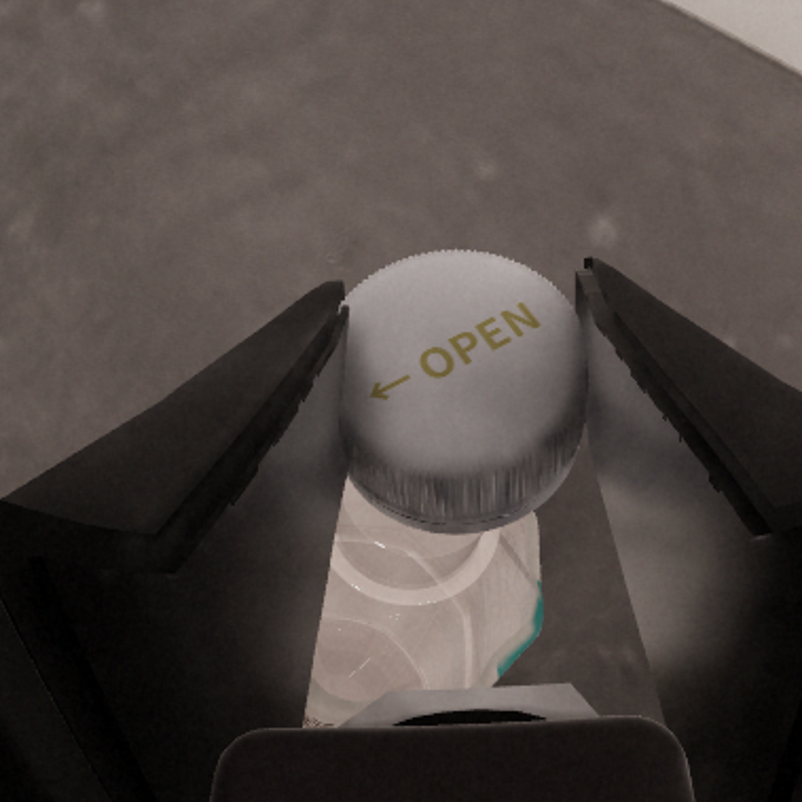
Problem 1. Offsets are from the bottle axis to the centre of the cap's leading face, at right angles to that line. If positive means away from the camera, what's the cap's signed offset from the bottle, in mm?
-5 mm

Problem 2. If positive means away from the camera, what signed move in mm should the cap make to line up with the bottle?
+5 mm

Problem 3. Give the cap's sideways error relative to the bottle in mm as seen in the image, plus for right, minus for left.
+2 mm

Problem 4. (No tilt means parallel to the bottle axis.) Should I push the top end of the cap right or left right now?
Right
